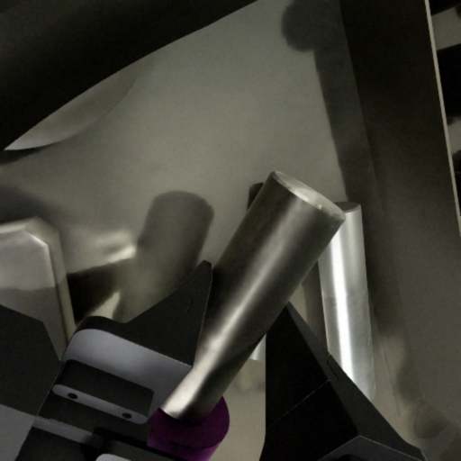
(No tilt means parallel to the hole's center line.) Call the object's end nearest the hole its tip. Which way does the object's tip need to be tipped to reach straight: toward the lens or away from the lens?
Toward the lens, by 4.2°.
